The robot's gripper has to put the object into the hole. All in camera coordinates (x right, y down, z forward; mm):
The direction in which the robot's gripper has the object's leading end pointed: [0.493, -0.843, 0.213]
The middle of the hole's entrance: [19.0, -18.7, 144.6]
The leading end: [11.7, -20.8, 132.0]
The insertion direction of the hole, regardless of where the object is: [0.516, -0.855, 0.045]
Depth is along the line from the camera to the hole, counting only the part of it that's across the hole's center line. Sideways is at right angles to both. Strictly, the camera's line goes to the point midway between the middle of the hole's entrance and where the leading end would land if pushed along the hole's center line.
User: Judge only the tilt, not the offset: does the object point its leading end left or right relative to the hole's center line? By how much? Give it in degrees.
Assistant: 1.0° left

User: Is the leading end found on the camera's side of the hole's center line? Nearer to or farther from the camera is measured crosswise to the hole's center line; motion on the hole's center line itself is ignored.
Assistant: yes

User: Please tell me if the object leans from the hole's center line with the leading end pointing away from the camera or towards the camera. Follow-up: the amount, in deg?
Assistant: 9.7° away

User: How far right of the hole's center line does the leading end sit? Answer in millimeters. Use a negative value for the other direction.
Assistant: -7.0
